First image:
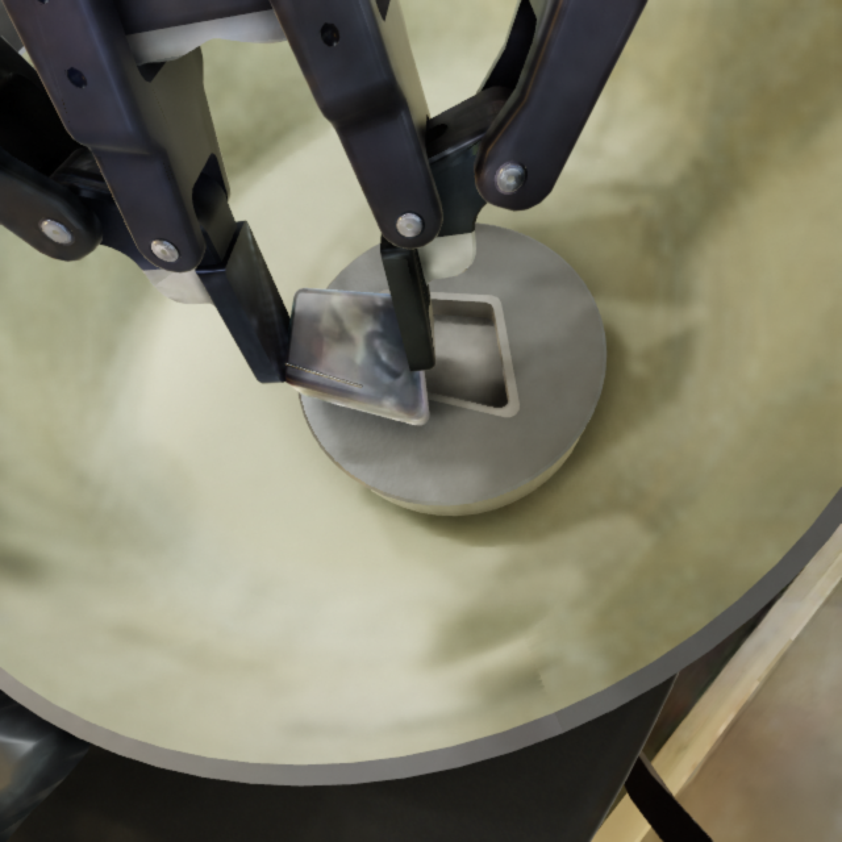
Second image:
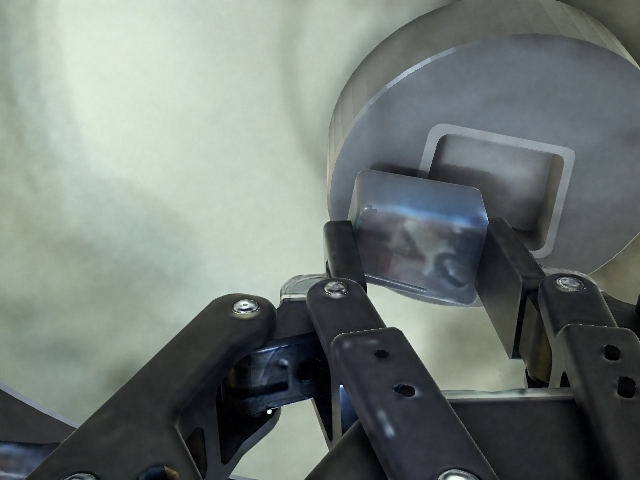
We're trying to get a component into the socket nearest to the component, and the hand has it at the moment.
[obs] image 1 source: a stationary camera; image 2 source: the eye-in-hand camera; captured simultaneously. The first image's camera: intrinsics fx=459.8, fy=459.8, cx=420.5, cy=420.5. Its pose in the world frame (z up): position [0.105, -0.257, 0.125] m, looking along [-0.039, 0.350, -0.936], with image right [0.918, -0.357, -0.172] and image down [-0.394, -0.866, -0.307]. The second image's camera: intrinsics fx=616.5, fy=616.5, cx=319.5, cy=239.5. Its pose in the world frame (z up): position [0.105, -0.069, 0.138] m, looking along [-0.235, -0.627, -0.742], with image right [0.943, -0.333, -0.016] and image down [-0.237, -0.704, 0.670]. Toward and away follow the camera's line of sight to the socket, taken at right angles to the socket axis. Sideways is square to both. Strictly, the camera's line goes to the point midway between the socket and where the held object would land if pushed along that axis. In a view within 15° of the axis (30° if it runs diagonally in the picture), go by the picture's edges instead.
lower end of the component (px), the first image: (368, 365)
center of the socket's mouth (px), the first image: (442, 348)
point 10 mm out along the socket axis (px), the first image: (438, 333)
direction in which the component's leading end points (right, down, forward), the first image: [0.16, 0.24, 0.96]
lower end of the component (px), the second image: (416, 221)
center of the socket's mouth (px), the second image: (494, 196)
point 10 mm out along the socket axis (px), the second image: (501, 219)
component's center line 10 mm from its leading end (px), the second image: (420, 246)
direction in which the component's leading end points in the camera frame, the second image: [0.01, -0.72, 0.69]
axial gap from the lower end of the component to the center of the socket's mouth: 5 mm
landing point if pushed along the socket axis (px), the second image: (414, 211)
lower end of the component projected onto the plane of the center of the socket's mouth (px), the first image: (372, 372)

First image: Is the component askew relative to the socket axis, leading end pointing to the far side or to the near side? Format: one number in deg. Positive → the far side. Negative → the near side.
4
